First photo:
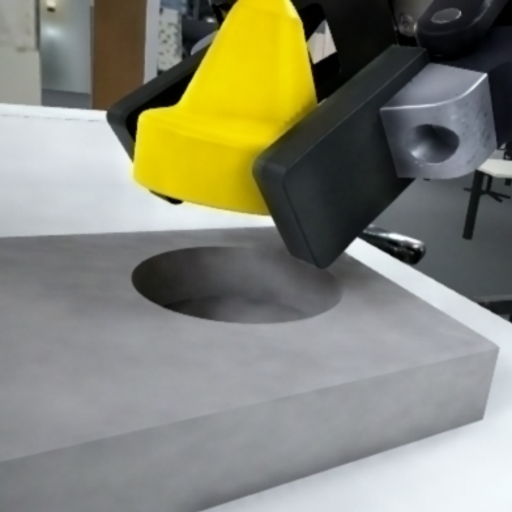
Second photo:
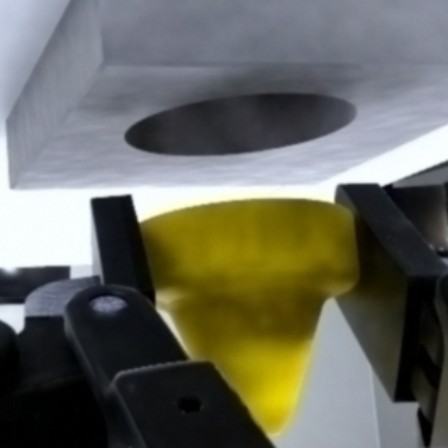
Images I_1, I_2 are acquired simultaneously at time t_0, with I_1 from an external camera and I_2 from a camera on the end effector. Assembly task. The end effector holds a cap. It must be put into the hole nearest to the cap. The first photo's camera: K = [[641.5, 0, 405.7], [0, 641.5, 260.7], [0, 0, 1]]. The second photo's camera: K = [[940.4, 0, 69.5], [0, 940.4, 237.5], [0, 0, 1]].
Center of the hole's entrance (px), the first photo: (242, 279)
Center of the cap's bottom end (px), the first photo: (242, 191)
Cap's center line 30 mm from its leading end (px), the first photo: (266, 26)
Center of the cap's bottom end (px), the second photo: (237, 227)
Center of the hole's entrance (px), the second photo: (238, 128)
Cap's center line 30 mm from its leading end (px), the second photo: (253, 403)
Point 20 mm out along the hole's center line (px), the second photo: (249, 241)
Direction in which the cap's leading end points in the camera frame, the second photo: [-0.05, -0.97, 0.23]
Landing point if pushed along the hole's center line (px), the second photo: (228, 129)
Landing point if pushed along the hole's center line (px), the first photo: (234, 277)
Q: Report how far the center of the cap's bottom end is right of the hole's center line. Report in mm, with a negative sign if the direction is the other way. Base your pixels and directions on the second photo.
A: -1.7
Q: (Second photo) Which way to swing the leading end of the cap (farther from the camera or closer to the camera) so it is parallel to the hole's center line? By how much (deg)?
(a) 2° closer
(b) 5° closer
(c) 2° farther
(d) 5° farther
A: b
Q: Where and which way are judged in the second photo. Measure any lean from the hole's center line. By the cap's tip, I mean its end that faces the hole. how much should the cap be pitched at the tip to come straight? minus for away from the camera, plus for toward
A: +5°
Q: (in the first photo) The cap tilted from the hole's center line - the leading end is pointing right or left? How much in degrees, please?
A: Left, 3°
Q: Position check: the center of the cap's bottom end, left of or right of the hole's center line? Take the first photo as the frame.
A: Left
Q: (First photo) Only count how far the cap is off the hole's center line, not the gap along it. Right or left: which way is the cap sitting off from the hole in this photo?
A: left
